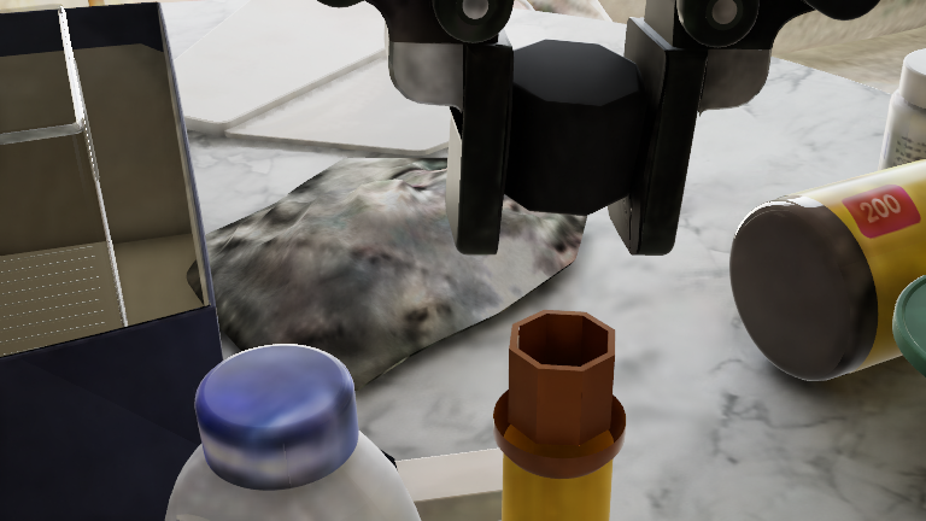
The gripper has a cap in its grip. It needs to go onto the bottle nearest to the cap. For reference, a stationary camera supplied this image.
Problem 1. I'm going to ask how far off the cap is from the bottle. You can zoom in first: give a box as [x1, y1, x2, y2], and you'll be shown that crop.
[360, 10, 800, 450]
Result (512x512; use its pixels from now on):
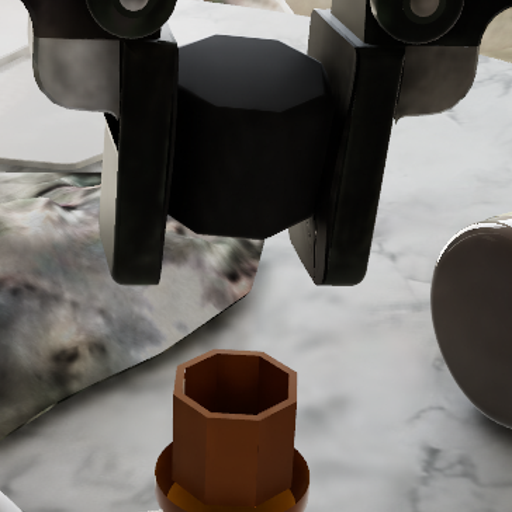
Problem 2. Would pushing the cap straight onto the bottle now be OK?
No. Swing the cap's back end 5° to the left and 6° further from the camera, pivoting on its lower end. Shift the cap 2.1 mm to the right and 2.0 mm further from the camera. Then guide it straight on.
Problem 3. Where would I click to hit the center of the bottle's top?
(235, 383)
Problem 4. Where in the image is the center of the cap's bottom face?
(229, 195)
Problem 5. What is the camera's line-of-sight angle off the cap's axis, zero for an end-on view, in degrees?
57°
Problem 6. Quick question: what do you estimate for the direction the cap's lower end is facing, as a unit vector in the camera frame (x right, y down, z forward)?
[-0.07, 0.79, 0.61]
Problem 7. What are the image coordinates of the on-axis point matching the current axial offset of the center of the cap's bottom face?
(243, 190)
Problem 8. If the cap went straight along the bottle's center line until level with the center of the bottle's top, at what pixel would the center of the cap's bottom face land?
(223, 389)
